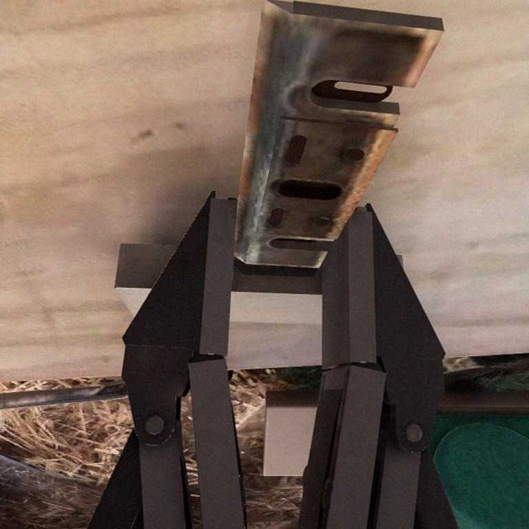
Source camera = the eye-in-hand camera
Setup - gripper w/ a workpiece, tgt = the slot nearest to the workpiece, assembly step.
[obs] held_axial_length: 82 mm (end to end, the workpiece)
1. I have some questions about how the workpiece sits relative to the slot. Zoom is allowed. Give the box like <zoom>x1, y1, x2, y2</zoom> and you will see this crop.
<zoom>60, 0, 390, 330</zoom>
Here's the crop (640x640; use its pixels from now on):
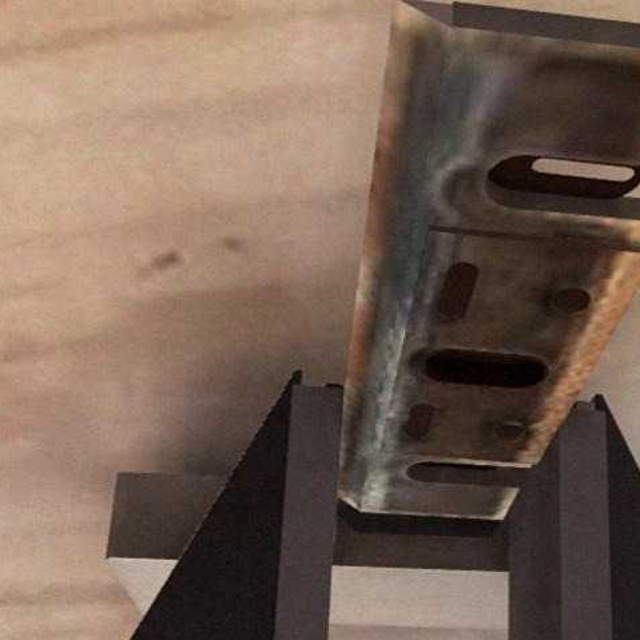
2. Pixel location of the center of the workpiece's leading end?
[418, 506]
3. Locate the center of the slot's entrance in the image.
[416, 518]
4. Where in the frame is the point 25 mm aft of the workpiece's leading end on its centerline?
[445, 424]
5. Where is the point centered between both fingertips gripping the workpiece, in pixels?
[434, 439]
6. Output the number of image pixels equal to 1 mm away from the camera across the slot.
5.8
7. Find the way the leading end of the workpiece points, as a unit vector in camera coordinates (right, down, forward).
[-0.12, 0.42, 0.90]
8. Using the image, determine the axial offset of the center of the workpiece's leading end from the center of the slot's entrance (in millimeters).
6.0
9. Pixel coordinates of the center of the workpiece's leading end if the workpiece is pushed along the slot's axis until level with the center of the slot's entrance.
[414, 520]
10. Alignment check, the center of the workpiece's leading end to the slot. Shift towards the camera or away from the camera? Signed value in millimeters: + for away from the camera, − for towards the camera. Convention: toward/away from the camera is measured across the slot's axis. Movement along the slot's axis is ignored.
0.4
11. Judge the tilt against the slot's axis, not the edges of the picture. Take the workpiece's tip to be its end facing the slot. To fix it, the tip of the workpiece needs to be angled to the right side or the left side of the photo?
It needs to be angled to the right side.
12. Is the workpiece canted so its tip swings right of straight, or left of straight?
Left
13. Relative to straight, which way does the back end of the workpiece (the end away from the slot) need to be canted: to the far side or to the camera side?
Camera side
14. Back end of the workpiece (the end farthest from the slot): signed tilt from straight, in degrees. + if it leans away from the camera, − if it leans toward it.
3°
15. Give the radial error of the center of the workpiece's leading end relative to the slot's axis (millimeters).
0.5
